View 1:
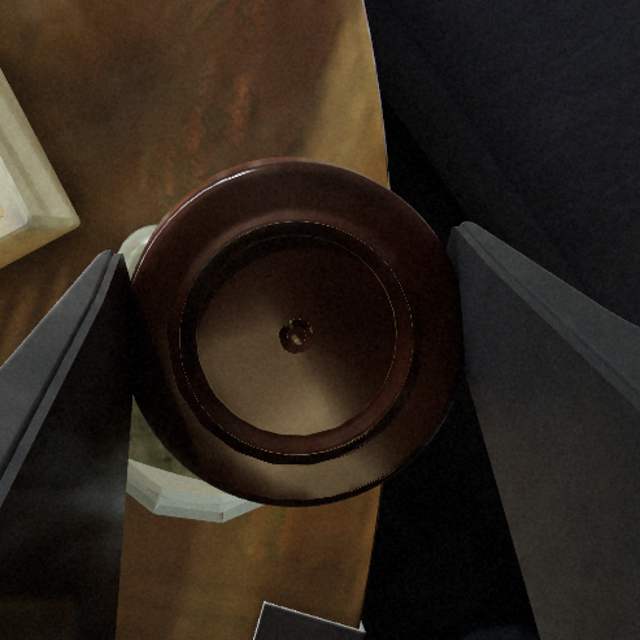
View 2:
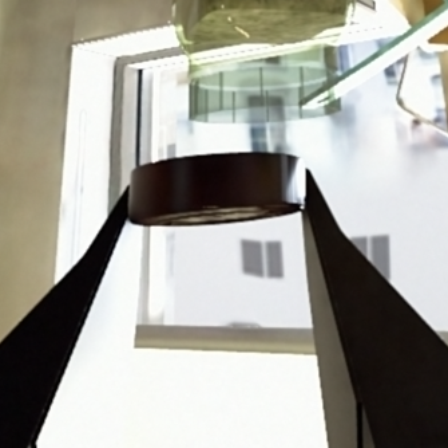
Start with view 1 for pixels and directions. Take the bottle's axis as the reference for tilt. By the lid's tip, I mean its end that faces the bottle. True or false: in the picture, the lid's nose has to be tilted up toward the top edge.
False
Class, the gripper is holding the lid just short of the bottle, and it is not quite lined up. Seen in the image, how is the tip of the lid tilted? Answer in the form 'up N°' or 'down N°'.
up 7°
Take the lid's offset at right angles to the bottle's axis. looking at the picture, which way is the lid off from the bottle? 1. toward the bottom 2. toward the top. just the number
2
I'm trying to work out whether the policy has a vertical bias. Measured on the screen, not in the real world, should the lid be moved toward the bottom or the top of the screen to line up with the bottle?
Bottom
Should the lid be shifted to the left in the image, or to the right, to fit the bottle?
It should be shifted to the left.
